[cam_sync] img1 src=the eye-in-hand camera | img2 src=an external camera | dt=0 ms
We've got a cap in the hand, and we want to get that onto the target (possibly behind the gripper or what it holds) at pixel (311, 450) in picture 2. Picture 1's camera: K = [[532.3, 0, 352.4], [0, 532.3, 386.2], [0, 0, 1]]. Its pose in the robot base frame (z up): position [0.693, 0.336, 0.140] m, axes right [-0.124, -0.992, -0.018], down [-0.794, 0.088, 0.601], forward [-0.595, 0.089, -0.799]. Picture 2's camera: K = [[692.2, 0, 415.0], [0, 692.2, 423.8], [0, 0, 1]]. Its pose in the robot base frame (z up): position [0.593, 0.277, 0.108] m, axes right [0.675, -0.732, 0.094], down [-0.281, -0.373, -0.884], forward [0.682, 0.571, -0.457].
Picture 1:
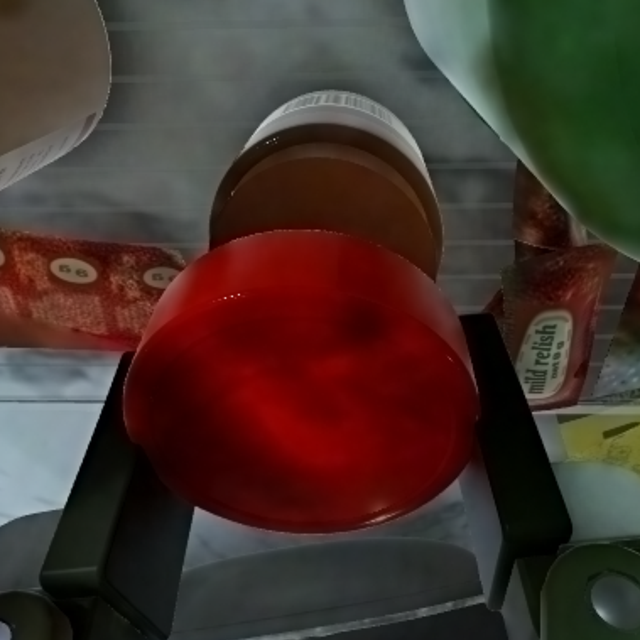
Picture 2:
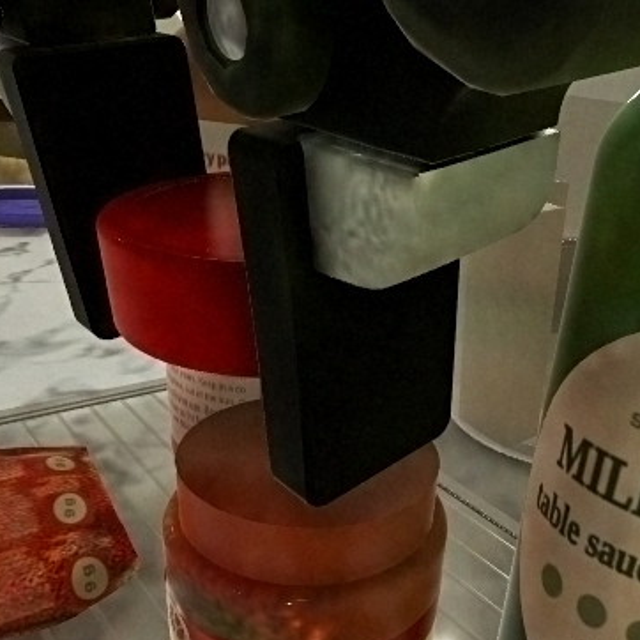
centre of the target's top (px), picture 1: [322, 277]
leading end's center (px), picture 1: [309, 373]
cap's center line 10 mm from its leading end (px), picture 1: [305, 425]
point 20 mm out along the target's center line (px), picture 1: [313, 337]
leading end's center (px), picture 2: [291, 301]
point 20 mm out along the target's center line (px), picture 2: [315, 326]
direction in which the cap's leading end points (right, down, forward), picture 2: [-0.03, 0.85, 0.53]
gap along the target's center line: 24 mm
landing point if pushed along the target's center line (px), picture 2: [289, 455]
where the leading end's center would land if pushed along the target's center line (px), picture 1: [320, 295]
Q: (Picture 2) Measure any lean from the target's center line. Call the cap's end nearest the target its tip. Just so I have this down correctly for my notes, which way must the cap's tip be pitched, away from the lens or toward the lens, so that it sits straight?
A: Toward
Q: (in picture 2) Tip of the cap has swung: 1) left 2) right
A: 2
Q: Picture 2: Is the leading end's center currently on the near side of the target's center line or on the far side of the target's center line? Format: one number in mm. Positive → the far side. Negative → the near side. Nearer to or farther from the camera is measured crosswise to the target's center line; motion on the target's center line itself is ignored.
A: -2
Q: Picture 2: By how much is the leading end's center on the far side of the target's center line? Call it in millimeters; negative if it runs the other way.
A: -2
